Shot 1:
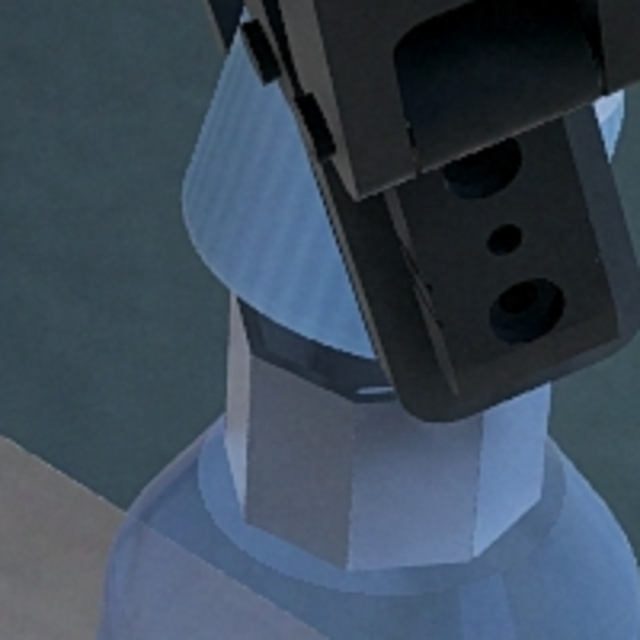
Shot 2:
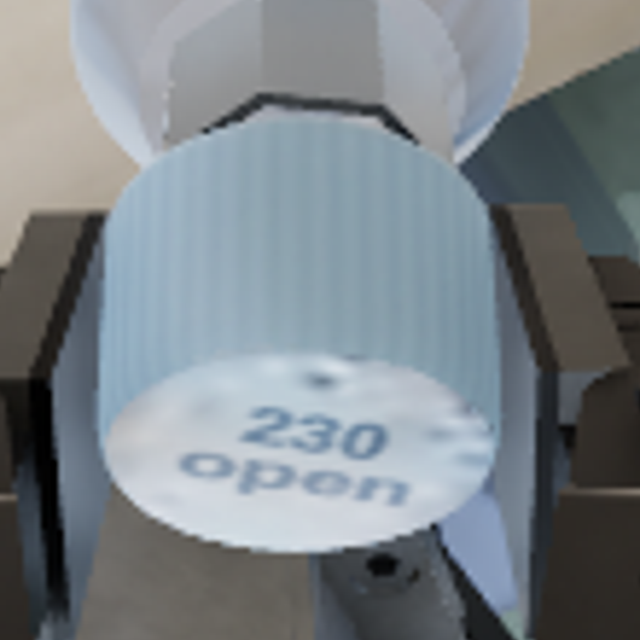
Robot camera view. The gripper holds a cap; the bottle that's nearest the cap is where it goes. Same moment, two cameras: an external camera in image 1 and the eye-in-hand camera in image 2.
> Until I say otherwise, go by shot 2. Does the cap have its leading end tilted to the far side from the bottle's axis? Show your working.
If it were straight, the cap would be seen about 39° from end-on
It's seen about 52° from end-on
Its back end leans 52 - 39 = 13° to the far side, so its leading end points to the near side
Answer: No
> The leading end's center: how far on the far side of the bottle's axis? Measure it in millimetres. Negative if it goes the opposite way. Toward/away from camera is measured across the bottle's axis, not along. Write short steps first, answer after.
Shot 2: leading end at (299, 241), bottle at (303, 218)
Shot 1: leading end at (371, 252), bottle at (393, 305)
Let g be the gap along the axis, d the offset away from shot 2's camera, and s the offset to the right in shot 2
s ≈ -0.5 mm
In shot 2 it looks 2.1 mm out along the axis: 0.62 g + 0.79 d = 2.1
In shot 1 it looks -2.2 mm across the axis (right is positive): 0.93 d - 0.36 s = -2.2
Solving: g = 6.6 mm, d = -2.6 mm
Answer: -2.6
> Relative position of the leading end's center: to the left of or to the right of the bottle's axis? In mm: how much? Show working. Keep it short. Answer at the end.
Leading end at (299, 241), bottle at (303, 218)
Gap along the axis ≈ 6.5 mm
Pushed straight on, it lands at (298, 196)
Its miss has a component of 5.0 px left
Scale that way ≈ 11.02 px/mm
Offset = 5.0 / 11.02 = 0.5 mm
Answer: 0.5 mm left
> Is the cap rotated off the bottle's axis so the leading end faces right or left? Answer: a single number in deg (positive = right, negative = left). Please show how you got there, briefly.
Leading end at (299, 241)
20 mm back along its center line: (299, 436)
If it were straight, that would be at (302, 400)
The difference has a component of 3.5 px left
At about 12.52 px/mm, that's 3.5 / 12.52 = 0.3 mm
Its back end leans asin(0.3 / 20) = 1° that way, so its leading end points right
Answer: 1
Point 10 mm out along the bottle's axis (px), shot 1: (399, 211)
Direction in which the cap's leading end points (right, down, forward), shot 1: [-0.31, 0.80, 0.52]
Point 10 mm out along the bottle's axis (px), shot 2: (305, 289)
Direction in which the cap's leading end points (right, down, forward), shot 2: [0.00, -0.75, 0.67]
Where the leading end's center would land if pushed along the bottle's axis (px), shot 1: (367, 312)
